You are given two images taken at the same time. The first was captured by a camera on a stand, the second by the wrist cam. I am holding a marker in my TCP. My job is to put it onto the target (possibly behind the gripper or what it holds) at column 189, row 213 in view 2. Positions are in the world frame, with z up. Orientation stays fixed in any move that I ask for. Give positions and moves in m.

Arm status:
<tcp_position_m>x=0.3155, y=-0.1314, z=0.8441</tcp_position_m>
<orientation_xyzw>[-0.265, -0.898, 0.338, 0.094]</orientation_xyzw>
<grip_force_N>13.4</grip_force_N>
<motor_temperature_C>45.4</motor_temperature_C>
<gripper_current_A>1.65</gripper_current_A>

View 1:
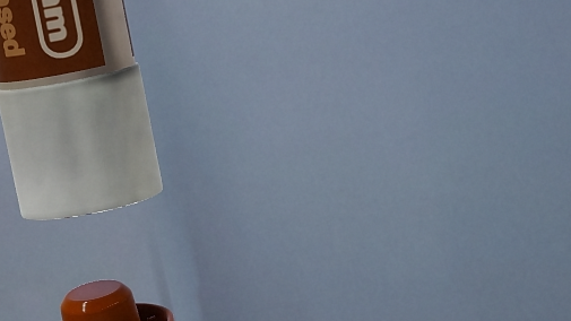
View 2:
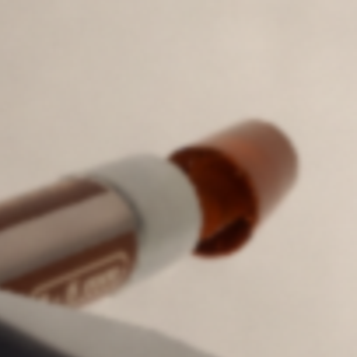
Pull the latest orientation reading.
[-0.265, -0.898, 0.338, 0.094]
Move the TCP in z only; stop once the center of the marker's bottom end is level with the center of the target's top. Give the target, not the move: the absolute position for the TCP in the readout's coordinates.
x=0.3155, y=-0.1314, z=0.8339
